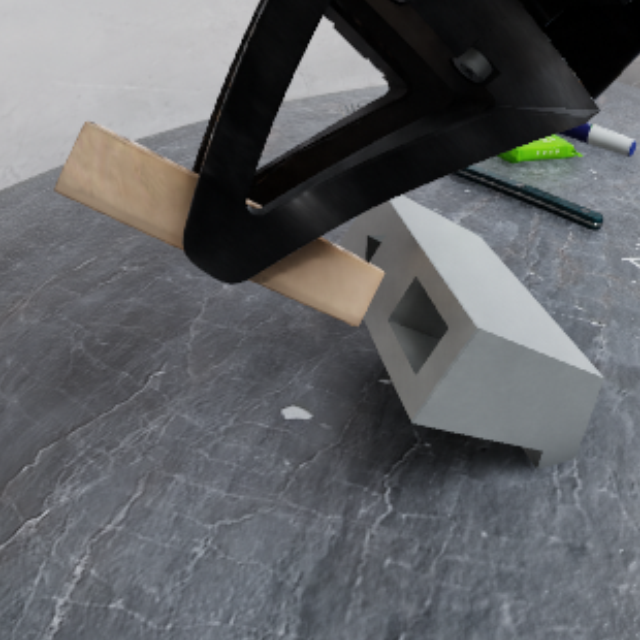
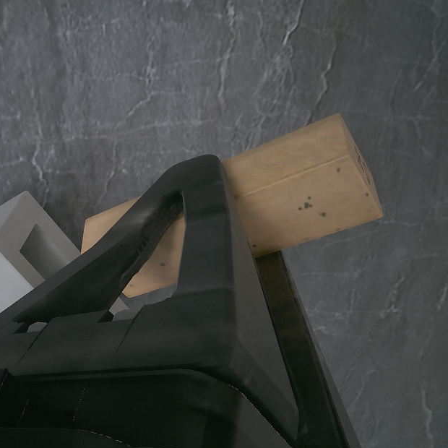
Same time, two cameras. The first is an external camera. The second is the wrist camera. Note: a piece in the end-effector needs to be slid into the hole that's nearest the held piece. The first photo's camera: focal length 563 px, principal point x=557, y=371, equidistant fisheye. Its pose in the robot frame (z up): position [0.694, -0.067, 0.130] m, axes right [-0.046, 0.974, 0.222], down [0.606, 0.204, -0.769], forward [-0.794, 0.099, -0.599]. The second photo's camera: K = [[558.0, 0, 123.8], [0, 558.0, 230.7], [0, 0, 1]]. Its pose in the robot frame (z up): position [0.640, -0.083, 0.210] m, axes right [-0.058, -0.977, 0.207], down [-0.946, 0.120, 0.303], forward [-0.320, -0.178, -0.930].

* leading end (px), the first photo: x=355, y=288
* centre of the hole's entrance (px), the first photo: x=415, y=323
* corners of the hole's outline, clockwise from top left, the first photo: x=416, y=275, x=449, y=328, x=415, y=375, x=387, y=319
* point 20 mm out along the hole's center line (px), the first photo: x=350, y=299
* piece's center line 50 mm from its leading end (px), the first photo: x=173, y=201
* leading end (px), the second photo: x=107, y=259
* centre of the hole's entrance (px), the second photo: x=53, y=265
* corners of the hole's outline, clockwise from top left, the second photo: x=36, y=222, x=84, y=278, x=71, y=309, x=18, y=251
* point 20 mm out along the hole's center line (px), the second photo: x=102, y=241
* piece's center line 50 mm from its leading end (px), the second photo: x=262, y=202
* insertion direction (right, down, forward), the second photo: [-0.79, 0.39, 0.48]
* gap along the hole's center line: 17 mm
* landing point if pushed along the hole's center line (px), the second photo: x=64, y=279
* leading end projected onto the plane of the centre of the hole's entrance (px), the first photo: x=410, y=309

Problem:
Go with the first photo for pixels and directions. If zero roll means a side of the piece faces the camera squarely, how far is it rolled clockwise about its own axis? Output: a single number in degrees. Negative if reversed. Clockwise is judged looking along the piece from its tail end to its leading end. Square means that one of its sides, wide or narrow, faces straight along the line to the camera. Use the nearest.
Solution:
3.9

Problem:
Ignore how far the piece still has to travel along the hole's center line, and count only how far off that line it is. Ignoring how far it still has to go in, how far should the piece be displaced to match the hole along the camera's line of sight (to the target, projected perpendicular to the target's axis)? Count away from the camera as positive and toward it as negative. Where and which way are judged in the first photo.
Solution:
-5 mm

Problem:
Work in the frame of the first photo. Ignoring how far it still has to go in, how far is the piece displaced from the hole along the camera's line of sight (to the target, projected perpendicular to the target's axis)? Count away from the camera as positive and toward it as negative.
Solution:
+5 mm

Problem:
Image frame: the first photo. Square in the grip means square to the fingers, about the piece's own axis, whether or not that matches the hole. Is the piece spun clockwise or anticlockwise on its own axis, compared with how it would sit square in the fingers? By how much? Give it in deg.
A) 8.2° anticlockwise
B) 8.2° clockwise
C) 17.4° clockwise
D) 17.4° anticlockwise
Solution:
A

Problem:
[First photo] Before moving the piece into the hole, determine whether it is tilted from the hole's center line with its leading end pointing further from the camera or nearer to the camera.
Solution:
nearer

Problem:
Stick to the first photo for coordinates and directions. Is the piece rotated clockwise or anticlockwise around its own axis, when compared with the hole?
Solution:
anticlockwise

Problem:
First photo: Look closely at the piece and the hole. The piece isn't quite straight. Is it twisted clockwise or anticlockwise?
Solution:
anticlockwise

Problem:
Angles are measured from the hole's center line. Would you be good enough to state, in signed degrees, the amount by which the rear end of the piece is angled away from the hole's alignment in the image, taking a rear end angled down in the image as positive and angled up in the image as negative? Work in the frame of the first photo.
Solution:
-4.0°
